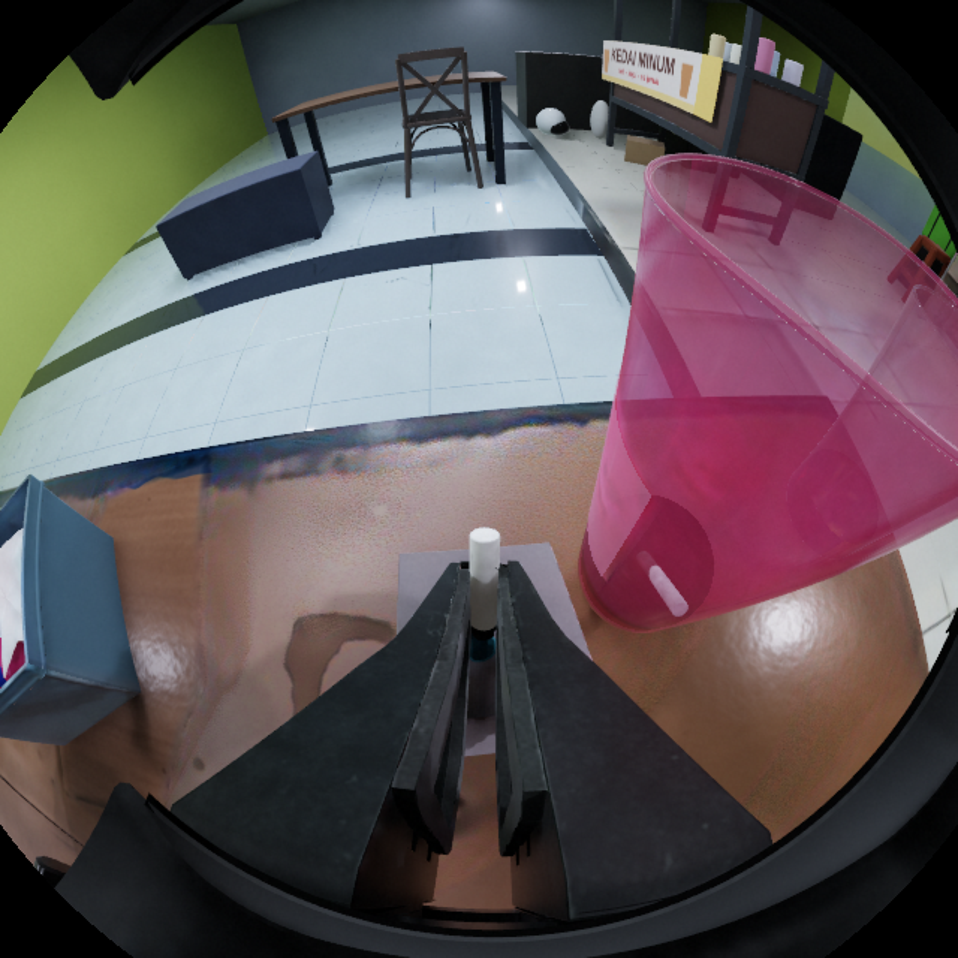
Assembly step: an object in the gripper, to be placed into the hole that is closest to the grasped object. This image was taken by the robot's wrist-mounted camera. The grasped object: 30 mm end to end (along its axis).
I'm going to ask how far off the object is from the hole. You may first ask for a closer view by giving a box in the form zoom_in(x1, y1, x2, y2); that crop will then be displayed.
zoom_in(400, 560, 560, 720)
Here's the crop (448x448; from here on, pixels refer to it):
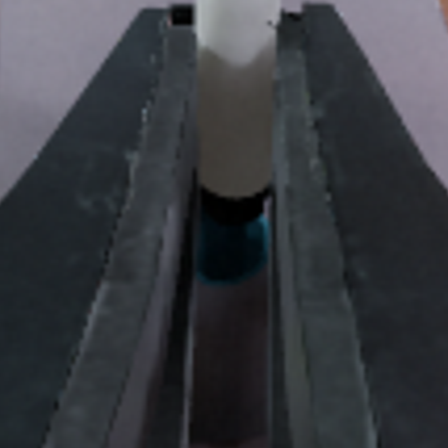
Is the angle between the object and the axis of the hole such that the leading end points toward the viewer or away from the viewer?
Toward
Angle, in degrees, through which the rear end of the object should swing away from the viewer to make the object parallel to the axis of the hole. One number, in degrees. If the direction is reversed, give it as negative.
-13
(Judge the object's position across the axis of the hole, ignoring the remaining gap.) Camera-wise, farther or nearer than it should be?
Nearer
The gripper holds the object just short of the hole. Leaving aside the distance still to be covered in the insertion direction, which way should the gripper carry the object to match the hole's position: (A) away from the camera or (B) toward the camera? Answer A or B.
A
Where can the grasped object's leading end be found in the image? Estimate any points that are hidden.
[232, 218]
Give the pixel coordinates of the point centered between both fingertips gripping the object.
[236, 60]
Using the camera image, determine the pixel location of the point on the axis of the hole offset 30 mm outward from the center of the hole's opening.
[231, 31]
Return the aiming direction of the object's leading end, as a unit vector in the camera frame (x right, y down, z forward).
[0.00, 0.94, 0.35]
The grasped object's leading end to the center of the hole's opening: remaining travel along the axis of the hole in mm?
7.0 mm
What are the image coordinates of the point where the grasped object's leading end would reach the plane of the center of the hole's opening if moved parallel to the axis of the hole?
[231, 259]
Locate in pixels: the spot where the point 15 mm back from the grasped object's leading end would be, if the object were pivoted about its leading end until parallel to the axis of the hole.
[235, 115]
